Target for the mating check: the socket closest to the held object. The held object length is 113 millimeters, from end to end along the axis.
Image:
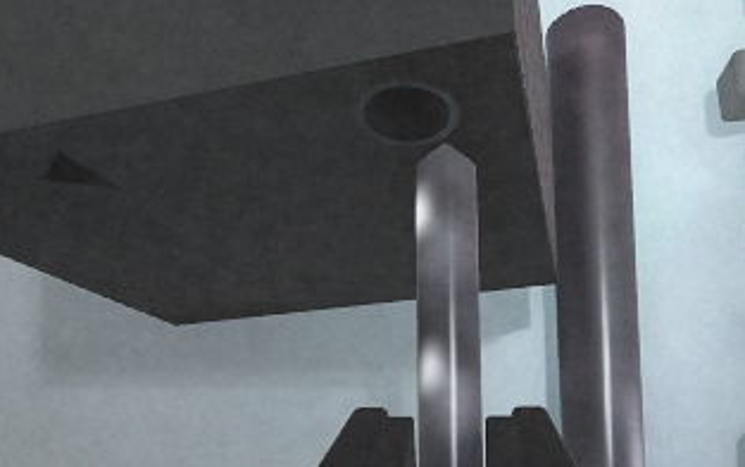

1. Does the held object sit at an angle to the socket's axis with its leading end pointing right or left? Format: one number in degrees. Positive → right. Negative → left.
1

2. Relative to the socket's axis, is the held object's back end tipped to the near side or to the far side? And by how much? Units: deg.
0°

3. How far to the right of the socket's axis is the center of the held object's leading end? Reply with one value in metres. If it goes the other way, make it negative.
0.0049

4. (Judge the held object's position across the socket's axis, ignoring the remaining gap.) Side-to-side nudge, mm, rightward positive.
-4.9 mm

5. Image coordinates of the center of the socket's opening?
(406, 115)

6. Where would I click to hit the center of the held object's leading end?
(445, 145)

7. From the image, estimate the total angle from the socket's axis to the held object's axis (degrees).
1°
